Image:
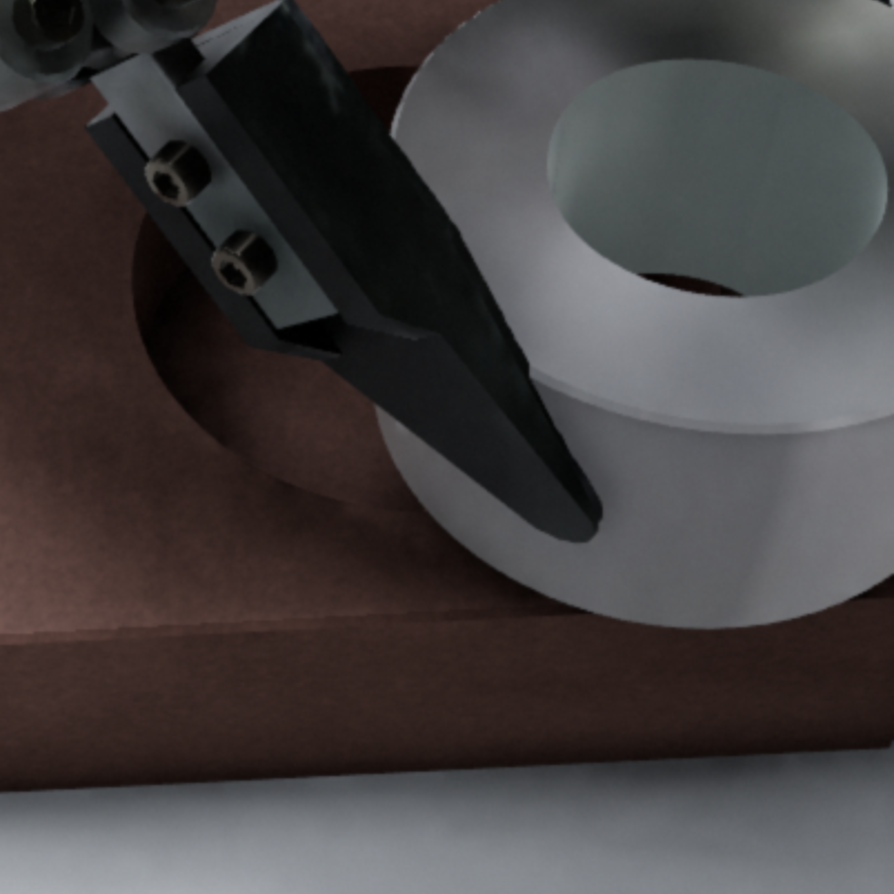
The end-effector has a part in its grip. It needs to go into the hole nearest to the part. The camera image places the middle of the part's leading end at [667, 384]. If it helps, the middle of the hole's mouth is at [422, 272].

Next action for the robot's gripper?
Shift the part 27.8 mm to the left and 11.7 mm away from the viewer. Then slide it straight in.
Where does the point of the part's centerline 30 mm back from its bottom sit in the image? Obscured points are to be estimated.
[711, 190]
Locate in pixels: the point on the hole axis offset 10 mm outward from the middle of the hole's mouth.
[427, 213]
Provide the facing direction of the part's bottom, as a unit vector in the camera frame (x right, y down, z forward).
[0.07, 0.61, 0.79]
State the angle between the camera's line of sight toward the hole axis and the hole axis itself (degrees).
40°
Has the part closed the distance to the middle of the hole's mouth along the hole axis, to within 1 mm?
yes
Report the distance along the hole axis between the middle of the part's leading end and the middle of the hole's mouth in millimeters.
0.9 mm
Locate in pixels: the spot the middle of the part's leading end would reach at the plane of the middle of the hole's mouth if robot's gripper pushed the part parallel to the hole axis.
[666, 389]
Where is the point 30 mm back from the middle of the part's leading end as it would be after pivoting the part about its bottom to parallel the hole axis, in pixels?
[710, 195]
